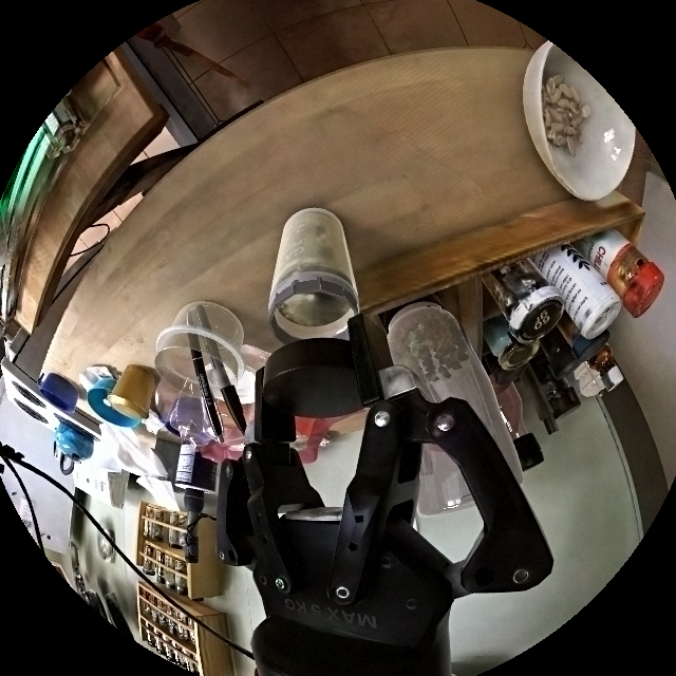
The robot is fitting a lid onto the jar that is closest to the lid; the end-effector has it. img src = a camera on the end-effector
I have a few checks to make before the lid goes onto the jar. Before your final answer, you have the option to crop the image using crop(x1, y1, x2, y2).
crop(200, 240, 410, 450)
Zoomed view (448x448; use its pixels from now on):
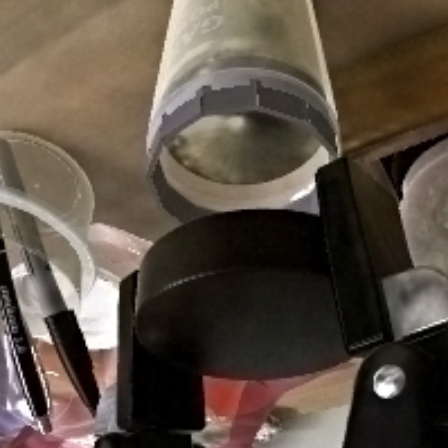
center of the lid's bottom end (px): (258, 282)
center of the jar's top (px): (244, 183)
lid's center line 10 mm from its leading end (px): (260, 322)
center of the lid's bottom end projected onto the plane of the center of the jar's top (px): (255, 204)
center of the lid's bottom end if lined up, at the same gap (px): (246, 262)
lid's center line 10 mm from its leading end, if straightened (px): (260, 321)
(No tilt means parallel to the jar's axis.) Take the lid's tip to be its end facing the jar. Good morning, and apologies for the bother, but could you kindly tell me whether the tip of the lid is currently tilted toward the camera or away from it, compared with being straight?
Toward
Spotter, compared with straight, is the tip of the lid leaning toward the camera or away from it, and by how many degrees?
Toward the camera, 3°
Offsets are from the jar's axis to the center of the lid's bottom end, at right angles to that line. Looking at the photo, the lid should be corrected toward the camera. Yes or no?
Yes
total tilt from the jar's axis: 3 deg
